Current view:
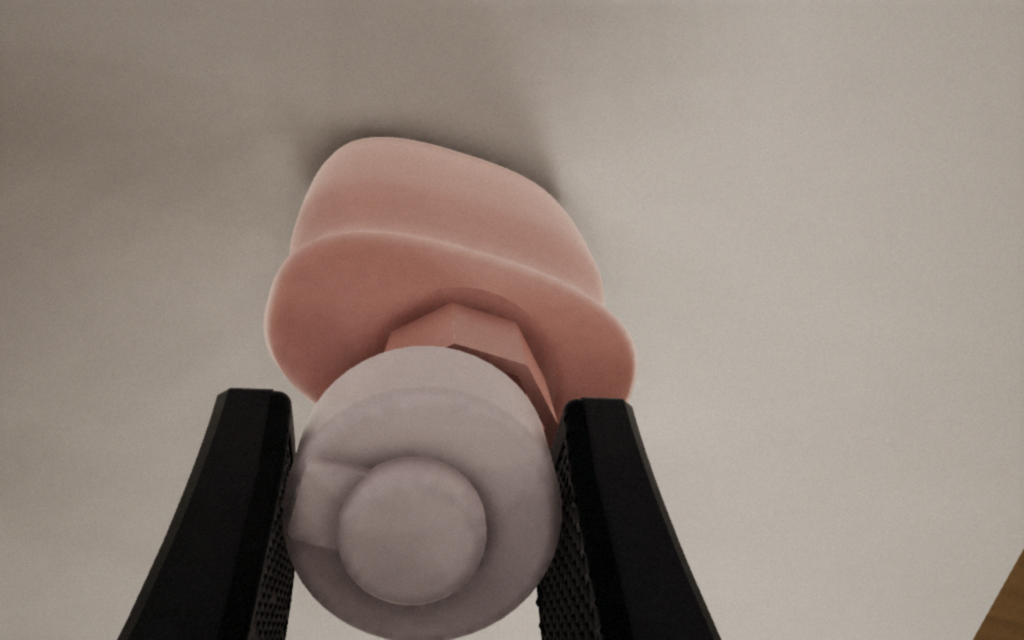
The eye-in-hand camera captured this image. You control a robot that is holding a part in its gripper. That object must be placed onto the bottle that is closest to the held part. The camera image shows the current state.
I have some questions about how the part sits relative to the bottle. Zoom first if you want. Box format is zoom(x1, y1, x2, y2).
zoom(250, 150, 740, 640)
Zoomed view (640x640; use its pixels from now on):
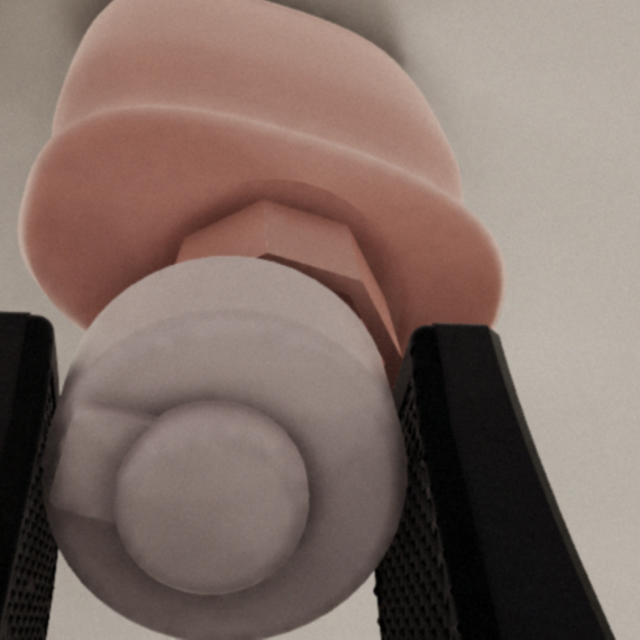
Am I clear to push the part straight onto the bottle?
No. Tilt the part's tail end 3° away from the viewer, pivoting on its leading end. Move the part 0.0040 m to the right and 0.0022 m toward the viewer. Then guide it straight on.
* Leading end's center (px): [228, 403]
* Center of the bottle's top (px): [278, 371]
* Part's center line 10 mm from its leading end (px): [227, 460]
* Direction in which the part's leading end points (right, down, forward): [-0.08, -0.27, 0.96]
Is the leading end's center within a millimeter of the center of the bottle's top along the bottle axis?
Yes
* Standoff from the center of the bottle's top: 0.0010 m
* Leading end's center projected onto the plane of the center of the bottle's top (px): [228, 398]
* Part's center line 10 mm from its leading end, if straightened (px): [227, 467]
